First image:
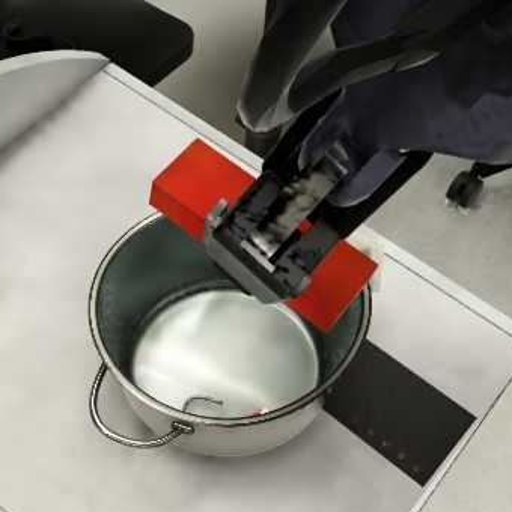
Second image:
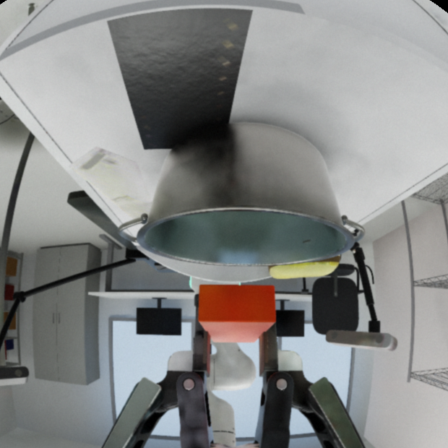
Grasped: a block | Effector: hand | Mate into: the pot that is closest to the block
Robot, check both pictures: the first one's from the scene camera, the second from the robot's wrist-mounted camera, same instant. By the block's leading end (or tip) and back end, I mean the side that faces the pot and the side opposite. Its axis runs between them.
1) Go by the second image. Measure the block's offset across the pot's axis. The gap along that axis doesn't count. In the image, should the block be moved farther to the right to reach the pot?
Yes

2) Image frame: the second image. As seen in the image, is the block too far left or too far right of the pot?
Too far left

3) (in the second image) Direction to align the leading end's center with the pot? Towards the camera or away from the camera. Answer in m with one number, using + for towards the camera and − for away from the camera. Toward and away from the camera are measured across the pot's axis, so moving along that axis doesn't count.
-0.007

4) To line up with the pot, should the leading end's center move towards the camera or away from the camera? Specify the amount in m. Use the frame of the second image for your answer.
Away, 0.007 m

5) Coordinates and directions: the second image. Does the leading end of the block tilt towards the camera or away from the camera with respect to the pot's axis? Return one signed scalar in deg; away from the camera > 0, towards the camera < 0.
+11

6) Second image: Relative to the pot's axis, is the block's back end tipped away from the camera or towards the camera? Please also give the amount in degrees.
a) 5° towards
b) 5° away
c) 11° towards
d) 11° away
c
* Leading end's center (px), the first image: [256, 244]
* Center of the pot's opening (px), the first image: [230, 301]
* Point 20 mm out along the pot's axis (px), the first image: [232, 271]
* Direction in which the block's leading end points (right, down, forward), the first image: [-0.12, 0.35, 0.93]
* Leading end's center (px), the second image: [234, 308]
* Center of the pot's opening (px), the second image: [245, 246]
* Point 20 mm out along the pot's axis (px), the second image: [245, 280]
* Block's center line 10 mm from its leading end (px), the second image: [234, 327]
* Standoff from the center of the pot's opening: 0.036 m
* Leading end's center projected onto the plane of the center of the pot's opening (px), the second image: [235, 243]
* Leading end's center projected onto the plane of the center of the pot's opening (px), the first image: [250, 300]

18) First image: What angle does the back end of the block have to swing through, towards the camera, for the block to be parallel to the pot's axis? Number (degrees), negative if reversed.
-6

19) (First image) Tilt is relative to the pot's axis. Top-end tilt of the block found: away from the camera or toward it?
The top end is tilted 6° toward the camera.
